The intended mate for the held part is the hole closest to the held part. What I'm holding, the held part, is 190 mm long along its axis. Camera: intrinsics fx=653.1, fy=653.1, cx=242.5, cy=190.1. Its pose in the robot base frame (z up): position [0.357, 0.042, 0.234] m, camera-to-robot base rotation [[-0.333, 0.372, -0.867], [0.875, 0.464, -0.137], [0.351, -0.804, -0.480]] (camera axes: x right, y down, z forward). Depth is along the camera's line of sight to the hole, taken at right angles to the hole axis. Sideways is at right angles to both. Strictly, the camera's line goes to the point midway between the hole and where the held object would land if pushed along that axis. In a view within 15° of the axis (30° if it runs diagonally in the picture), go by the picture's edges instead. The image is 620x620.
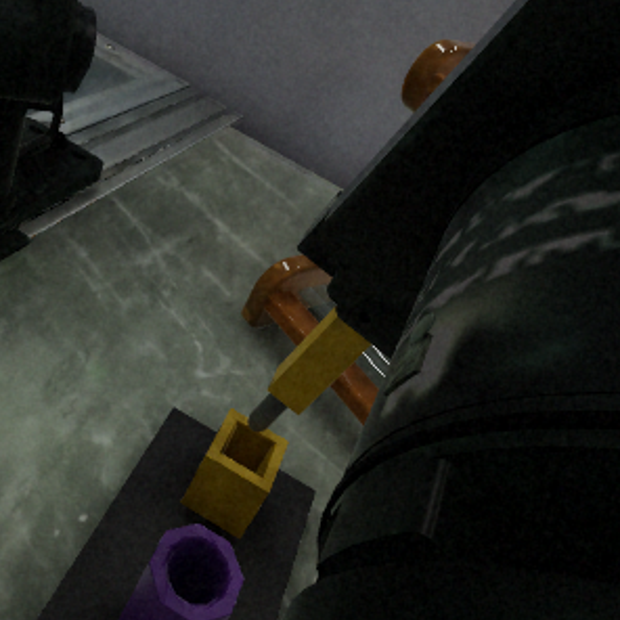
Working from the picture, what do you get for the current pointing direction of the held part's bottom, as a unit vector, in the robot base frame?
[0.05, -0.20, -0.98]
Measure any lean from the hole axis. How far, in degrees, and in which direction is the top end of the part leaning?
11.2° to the right
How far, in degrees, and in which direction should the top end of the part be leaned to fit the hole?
11.2° to the left
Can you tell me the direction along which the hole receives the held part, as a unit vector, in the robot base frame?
[0.00, 0.00, -1.00]
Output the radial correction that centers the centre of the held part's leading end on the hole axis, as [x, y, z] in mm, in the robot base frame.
[1.1, 2.5, 0.0]
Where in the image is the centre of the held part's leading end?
x=253, y=425
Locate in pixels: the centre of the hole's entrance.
x=249, y=447
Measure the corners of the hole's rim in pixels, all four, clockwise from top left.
x=237, y=420, x=275, y=443, x=262, y=476, x=221, y=452
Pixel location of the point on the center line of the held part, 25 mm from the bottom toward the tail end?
x=292, y=386
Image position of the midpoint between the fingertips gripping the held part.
x=566, y=105
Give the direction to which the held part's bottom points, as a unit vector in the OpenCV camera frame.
[-0.54, 0.71, 0.45]
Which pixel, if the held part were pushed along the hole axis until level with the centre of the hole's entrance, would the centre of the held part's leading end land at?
x=244, y=442
